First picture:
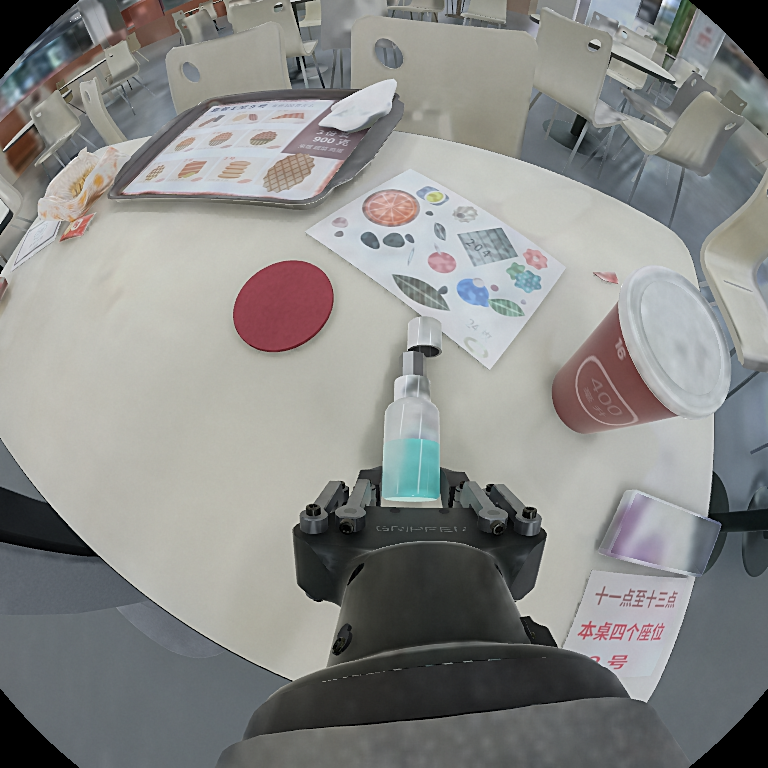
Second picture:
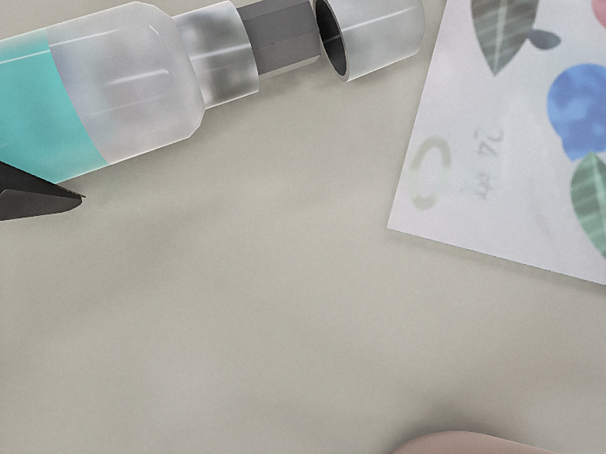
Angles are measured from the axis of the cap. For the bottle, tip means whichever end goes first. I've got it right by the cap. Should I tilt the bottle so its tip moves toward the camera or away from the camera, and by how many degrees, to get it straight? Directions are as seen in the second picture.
Tip toward the camera, 5.9°
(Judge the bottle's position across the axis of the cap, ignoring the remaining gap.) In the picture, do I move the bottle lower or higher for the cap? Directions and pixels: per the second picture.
Move it lower in the picture.
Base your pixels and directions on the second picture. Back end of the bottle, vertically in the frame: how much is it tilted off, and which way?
3.4°, up
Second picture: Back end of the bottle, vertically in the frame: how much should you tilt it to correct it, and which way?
3.4°, down
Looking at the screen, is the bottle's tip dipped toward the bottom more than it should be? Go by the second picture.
Yes
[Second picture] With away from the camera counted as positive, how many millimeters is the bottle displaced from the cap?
7.5 mm
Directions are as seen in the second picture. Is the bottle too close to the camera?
No.
